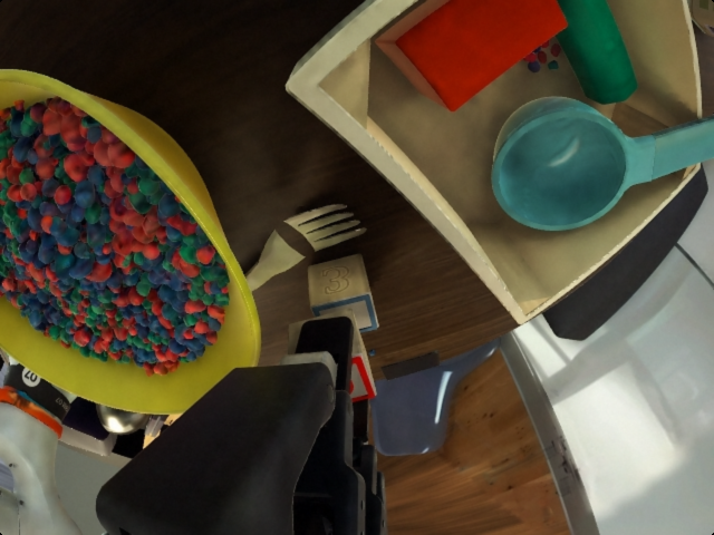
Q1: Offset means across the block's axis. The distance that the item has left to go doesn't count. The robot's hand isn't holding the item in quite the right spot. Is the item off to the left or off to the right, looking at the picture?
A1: It's off to the left.
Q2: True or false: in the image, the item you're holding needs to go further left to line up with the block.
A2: False
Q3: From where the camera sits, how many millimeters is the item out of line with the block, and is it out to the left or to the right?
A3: 9.8 mm, to the left
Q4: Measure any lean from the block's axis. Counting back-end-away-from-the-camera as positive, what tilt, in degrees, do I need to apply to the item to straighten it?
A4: 12 degrees
